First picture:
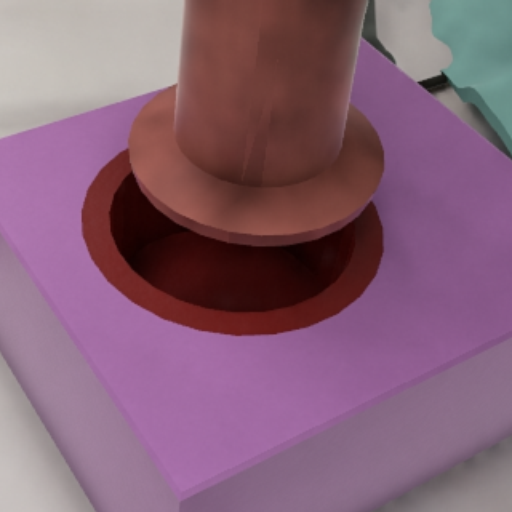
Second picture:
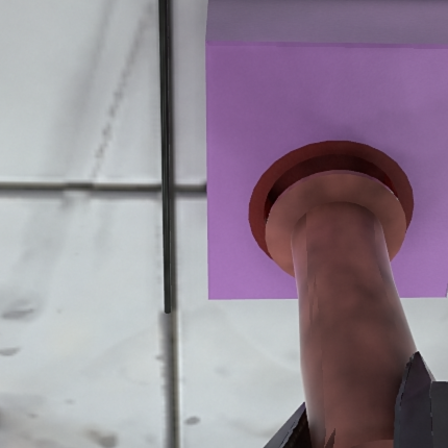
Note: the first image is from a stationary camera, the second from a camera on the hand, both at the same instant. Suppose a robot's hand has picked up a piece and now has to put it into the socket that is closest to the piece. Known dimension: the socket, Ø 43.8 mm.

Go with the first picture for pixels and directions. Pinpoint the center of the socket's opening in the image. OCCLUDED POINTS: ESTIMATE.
(232, 219)
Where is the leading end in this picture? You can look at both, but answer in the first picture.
(254, 159)
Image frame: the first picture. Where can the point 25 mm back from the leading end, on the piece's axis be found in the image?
(270, 32)
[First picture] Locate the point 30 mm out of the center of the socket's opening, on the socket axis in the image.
(253, 79)
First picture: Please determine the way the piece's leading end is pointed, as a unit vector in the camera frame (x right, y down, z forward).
[-0.03, 0.67, 0.74]
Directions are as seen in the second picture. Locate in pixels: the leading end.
(334, 226)
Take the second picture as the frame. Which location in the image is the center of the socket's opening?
(331, 212)
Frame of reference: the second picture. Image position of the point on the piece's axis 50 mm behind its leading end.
(356, 349)
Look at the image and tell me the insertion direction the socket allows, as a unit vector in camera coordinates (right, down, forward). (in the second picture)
[-0.06, -0.51, 0.86]
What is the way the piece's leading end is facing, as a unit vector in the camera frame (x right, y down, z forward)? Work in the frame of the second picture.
[-0.05, -0.53, 0.85]
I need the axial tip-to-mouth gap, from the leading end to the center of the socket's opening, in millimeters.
12.3 mm
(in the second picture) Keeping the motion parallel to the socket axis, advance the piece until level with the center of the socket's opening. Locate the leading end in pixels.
(330, 203)
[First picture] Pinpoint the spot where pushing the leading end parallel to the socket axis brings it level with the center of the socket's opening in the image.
(245, 212)
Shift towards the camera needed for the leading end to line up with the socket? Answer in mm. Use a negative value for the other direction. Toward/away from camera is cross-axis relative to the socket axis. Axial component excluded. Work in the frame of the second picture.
-3.3
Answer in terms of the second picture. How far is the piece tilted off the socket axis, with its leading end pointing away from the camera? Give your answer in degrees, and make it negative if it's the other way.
-1
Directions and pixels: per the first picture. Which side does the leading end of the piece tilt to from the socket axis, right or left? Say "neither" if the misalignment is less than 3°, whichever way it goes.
neither
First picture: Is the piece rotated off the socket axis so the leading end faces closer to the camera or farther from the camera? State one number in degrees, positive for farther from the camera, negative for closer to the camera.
1
